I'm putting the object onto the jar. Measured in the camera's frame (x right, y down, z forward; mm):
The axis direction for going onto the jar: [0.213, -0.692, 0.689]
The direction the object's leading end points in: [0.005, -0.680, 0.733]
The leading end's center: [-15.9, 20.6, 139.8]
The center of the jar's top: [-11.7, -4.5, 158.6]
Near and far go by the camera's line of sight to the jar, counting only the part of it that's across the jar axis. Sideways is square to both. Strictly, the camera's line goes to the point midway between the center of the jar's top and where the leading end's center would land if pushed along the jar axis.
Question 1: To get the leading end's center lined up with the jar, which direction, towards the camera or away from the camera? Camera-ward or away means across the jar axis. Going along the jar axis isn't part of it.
Towards
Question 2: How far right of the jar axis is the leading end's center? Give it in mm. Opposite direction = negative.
4
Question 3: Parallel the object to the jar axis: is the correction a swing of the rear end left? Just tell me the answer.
Yes
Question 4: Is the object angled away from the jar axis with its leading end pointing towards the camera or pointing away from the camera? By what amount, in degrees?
Away, 6 deg
